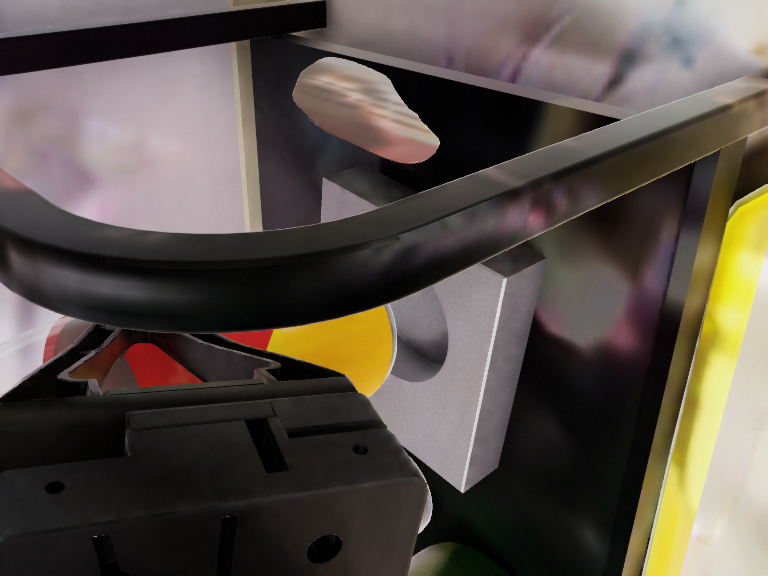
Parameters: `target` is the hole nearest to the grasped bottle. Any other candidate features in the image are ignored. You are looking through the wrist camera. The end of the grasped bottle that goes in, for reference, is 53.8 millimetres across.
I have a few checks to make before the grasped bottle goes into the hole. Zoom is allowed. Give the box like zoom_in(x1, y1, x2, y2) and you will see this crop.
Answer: zoom_in(220, 90, 620, 490)
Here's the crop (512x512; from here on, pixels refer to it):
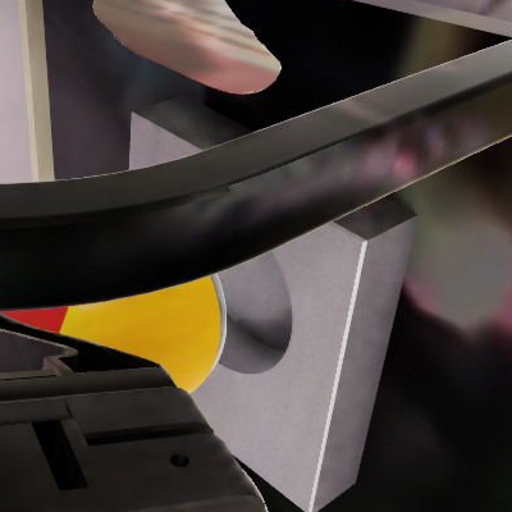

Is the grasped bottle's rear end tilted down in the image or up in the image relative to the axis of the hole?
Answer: up

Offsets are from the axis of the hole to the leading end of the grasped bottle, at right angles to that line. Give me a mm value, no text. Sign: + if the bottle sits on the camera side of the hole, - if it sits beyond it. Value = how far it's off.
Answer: 9.3

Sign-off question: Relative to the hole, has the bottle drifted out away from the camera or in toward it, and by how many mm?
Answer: In toward the camera, 9.3 mm

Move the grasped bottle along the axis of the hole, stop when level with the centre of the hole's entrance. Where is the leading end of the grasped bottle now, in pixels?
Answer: (233, 266)

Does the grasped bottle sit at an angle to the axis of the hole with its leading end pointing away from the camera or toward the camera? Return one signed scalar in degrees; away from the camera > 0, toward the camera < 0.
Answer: 10

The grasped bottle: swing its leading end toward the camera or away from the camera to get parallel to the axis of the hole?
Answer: toward

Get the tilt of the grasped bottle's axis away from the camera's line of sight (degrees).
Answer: 46°

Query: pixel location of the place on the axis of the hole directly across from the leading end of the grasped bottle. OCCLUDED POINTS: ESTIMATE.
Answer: (150, 325)

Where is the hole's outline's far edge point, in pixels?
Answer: (176, 311)

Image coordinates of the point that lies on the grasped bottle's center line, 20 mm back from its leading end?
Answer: (106, 319)

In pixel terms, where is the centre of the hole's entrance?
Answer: (223, 289)

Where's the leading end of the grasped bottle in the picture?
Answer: (159, 301)

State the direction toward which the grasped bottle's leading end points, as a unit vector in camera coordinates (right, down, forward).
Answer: [0.64, -0.20, 0.74]

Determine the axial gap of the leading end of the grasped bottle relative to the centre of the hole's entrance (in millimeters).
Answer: 29.4 mm
